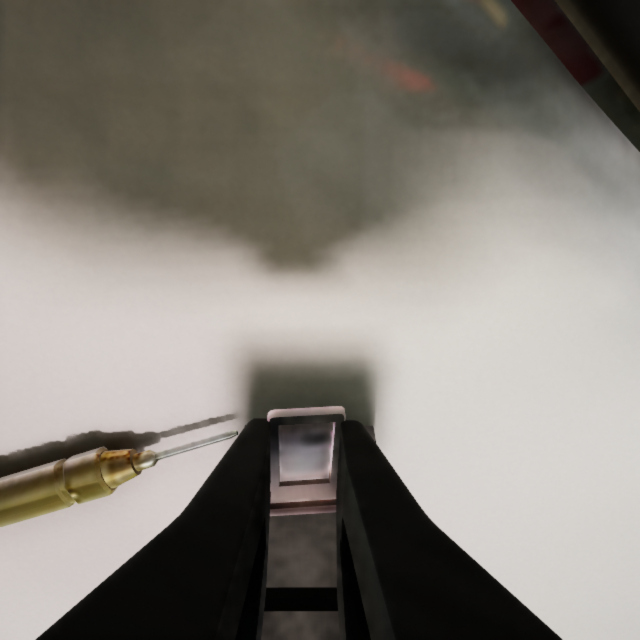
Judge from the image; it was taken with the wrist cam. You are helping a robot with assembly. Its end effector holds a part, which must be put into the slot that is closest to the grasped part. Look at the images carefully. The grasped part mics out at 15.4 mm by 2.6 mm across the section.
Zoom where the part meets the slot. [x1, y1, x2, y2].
[150, 320, 470, 640]
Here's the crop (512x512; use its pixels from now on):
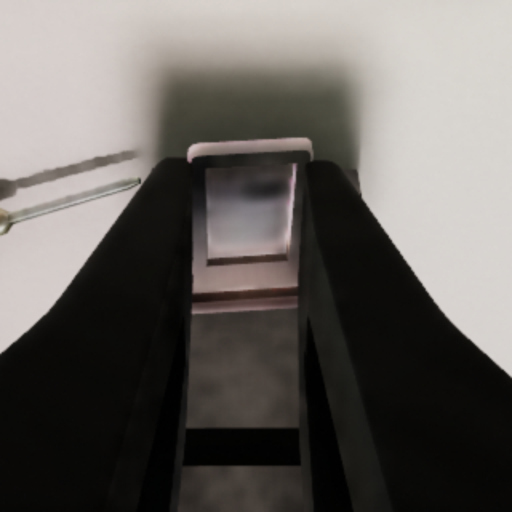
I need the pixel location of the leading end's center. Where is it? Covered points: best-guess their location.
(245, 302)
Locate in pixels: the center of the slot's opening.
(261, 446)
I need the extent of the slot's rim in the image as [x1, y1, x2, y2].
[179, 427, 344, 466]
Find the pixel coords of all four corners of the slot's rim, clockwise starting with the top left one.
(180, 428), (340, 427), (344, 465), (179, 466)
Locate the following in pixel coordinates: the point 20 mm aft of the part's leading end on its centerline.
(238, 154)
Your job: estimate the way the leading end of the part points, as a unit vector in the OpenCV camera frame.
[0.02, 0.83, 0.55]
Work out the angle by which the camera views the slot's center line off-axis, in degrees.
37.8 degrees
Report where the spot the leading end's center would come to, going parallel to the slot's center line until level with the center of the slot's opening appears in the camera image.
(240, 425)
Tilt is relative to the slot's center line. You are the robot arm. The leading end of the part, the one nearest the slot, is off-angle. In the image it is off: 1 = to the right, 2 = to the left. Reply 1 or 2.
1
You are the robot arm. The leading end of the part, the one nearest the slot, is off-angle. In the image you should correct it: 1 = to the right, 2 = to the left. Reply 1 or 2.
2
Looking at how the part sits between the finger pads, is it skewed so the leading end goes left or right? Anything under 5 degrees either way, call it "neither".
neither
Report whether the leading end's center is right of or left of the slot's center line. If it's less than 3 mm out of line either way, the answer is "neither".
neither
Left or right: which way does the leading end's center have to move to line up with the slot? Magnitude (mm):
right, 2.4 mm
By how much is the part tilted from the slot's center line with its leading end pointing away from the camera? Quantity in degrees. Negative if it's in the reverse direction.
+1.9
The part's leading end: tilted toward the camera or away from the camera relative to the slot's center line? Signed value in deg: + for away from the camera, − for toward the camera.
+1.9
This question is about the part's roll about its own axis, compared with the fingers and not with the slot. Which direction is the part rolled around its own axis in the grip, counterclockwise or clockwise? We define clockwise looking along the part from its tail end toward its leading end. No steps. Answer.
counterclockwise
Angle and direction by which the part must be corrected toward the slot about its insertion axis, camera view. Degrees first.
2.2° clockwise
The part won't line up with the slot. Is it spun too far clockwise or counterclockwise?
It's spun 2.2° too far counterclockwise.
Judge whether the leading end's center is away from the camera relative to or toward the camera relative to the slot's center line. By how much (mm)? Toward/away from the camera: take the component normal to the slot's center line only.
away, 2.7 mm
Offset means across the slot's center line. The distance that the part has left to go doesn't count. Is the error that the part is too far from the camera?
Yes
